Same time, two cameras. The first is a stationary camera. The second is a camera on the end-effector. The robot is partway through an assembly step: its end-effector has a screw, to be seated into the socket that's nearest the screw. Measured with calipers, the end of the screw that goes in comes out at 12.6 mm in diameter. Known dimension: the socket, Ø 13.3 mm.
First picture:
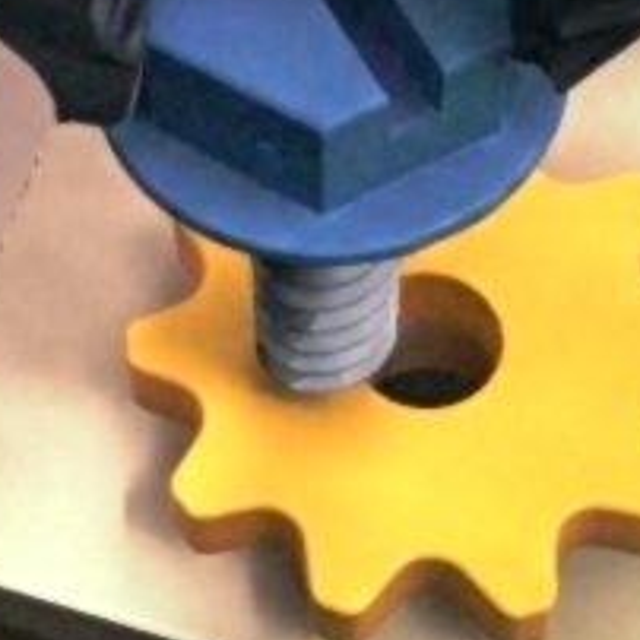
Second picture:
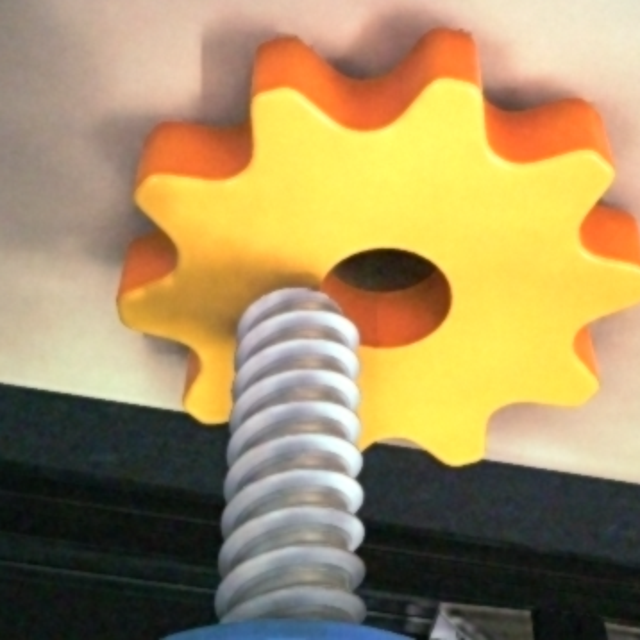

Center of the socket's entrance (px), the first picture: (425, 339)
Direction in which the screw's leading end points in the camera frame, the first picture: [0.12, 0.48, 0.87]
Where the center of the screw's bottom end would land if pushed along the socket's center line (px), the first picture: (319, 353)
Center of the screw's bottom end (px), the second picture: (292, 326)
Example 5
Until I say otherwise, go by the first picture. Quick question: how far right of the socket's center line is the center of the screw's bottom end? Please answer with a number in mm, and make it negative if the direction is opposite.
-9.4
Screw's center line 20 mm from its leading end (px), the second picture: (287, 479)
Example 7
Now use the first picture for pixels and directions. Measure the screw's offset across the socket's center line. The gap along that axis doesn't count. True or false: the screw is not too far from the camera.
True
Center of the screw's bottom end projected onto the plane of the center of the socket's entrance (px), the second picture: (292, 314)
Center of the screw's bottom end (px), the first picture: (318, 344)
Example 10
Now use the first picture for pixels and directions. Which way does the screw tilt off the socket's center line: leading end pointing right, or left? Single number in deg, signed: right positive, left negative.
-0.8
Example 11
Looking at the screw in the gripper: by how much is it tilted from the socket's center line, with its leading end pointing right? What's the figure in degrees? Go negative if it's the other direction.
-0.8
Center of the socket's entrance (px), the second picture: (384, 300)
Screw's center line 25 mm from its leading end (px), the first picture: (318, 206)
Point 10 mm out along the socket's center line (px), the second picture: (386, 370)
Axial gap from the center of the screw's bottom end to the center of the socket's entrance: 1.8 mm
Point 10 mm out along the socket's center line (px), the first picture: (428, 288)
